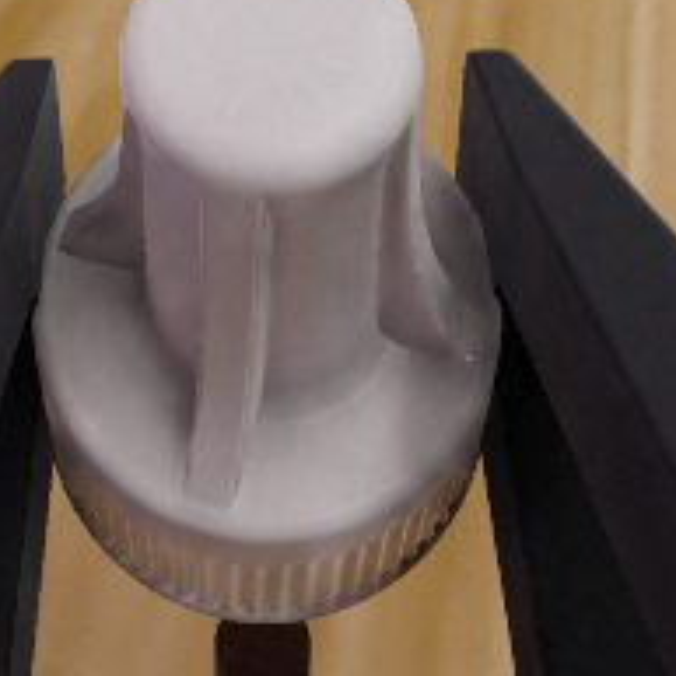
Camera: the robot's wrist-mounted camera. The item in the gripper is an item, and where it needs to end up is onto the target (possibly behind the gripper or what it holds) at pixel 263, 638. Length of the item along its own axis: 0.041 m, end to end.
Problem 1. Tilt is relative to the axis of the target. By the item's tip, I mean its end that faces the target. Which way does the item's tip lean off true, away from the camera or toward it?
Away
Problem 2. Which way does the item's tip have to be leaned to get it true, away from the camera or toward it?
Toward
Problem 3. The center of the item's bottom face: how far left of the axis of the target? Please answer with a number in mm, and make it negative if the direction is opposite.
0
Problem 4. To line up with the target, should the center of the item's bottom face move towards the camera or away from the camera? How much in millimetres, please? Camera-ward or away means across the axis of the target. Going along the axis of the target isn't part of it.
Towards, 2 mm
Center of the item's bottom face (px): (265, 377)
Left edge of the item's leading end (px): (45, 373)
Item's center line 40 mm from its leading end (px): (270, 47)
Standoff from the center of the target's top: 27 mm
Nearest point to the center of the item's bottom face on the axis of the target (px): (265, 400)
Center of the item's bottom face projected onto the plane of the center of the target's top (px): (262, 615)
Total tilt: 16°
